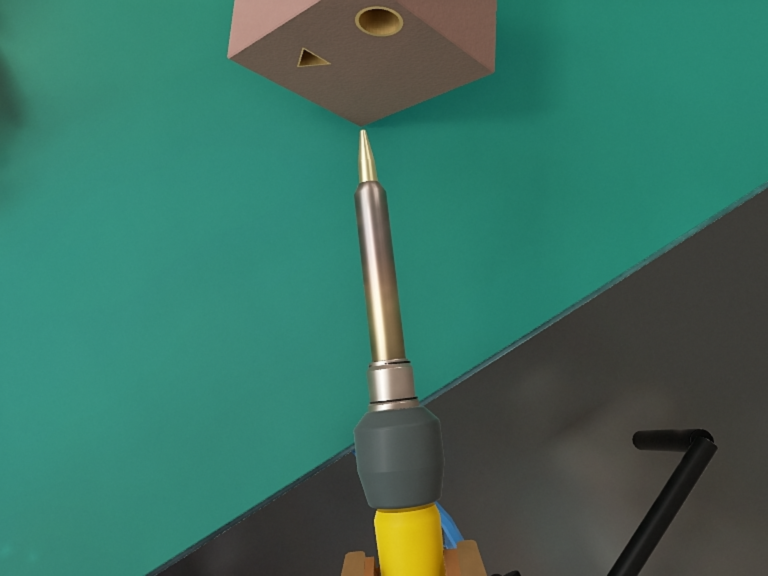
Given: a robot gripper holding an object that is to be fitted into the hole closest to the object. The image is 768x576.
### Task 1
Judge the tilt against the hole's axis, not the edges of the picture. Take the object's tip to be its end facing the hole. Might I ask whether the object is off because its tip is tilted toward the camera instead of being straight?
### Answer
Yes
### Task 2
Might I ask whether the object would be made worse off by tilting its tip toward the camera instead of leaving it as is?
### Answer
Yes
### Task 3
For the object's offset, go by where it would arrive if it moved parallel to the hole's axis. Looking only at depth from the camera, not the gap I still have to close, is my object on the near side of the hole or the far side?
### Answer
It's on the near side.
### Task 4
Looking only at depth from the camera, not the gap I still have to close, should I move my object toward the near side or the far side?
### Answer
Toward the far side.
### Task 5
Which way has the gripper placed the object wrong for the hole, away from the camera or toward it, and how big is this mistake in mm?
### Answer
Toward the camera, 7.2 mm.
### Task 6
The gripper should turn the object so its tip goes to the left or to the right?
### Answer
So the tip goes to the right.
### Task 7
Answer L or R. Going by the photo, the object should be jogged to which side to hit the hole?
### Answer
R
